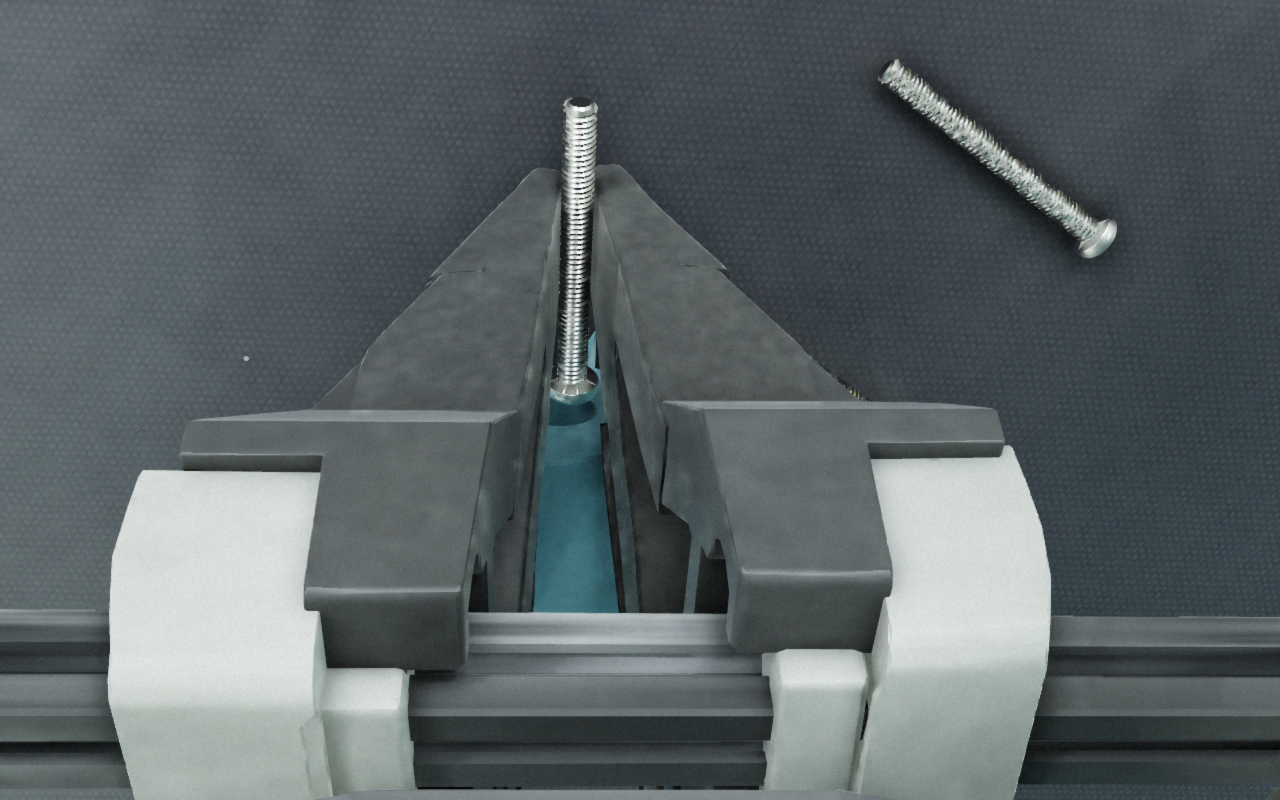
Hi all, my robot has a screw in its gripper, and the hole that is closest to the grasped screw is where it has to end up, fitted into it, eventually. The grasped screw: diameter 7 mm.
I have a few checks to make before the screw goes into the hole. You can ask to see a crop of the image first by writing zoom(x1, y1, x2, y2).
zoom(400, 120, 790, 510)
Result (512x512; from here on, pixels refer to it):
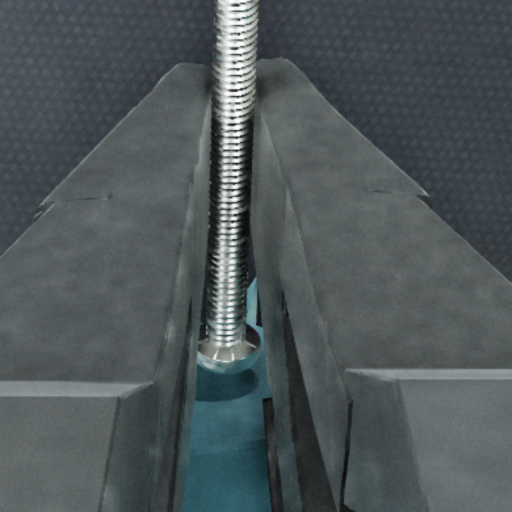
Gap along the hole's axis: 0.2 cm
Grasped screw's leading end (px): (224, 360)
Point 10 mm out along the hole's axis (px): (211, 287)
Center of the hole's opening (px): (209, 380)

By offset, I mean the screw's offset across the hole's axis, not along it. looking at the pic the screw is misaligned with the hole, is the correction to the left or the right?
to the left

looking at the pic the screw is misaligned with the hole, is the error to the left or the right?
to the right
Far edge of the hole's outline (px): (209, 359)

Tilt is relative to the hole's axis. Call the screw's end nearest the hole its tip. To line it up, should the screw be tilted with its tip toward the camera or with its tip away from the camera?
Tilt it 14° with its tip toward the camera.

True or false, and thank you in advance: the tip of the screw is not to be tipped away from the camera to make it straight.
True
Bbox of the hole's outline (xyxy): [158, 359, 259, 401]
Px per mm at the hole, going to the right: 10.0

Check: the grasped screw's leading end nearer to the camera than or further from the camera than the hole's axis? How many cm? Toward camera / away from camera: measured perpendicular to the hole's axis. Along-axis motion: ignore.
0.0 cm
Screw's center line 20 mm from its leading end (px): (230, 193)
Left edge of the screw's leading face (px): (190, 359)
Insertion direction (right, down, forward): [-0.05, 0.91, 0.42]
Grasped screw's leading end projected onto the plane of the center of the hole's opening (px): (224, 381)
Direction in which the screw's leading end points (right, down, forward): [-0.05, 0.78, 0.63]
